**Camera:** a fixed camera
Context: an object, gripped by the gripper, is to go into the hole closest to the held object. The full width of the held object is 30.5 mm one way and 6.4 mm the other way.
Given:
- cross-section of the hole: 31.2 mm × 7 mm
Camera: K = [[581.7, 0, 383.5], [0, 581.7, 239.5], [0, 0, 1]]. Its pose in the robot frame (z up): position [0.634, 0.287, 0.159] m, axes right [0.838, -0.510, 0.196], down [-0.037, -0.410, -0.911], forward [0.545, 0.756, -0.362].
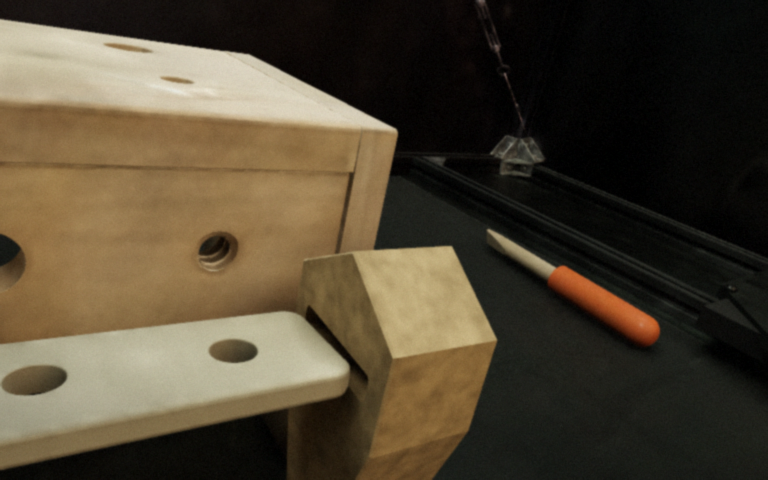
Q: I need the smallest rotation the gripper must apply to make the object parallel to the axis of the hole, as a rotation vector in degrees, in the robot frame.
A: [0, 0, -1]

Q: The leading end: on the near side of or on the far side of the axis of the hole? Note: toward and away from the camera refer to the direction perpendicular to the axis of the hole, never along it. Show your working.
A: Leading end at (324, 348), hole at (333, 350)
Gap along the axis ≈ 1.4 mm
Pushed straight in, it lands at (329, 348)
Its miss has a component of 3.0 px to the far side
Scale that way ≈ 1.97 px/mm
Offset = 3.0 / 1.97 = 1.5 mm
Answer: Far side

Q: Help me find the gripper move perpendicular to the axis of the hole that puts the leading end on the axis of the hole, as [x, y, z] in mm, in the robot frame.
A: [0.0, -1.6, 0.4]

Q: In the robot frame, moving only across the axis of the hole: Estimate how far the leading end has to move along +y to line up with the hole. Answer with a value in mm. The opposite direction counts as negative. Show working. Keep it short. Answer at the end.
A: Move toward the bottom of the picture ≈ 0.6 mm, along [0.00, -0.60, -0.80]
Move to the far side ≈ -1.5 mm, along [0.00, 0.80, -0.60]
y: 0.6 × -0.6 + -1.5 × 0.8 = -1.6 mm
Answer: -1.6

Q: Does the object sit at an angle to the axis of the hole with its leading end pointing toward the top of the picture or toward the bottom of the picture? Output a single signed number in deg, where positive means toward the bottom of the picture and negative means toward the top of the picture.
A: 0

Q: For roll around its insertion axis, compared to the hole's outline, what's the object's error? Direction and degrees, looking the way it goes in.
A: Counterclockwise 5°

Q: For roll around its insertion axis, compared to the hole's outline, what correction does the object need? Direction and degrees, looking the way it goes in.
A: Clockwise 5°

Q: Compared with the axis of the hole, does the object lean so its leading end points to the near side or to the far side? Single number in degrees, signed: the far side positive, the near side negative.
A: 1
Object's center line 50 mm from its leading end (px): (82, 388)
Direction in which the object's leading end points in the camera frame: [0.83, -0.04, 0.56]
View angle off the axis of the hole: 63°
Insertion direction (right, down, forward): [0.84, -0.04, 0.54]
